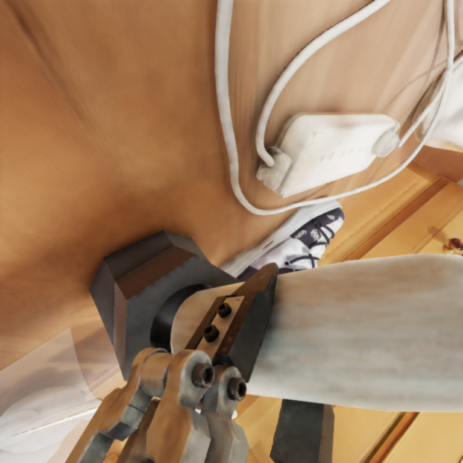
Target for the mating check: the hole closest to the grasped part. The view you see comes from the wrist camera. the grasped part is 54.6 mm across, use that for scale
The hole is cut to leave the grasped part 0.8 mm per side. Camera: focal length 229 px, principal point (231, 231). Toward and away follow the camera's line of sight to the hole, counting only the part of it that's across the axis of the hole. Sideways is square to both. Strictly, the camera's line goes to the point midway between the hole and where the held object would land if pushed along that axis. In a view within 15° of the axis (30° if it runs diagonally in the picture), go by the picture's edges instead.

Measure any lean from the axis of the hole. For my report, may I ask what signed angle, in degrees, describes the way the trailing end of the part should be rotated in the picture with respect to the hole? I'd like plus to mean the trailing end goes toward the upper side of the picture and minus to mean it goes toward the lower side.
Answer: -30°
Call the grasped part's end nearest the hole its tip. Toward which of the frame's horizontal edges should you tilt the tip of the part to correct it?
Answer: Toward the top edge
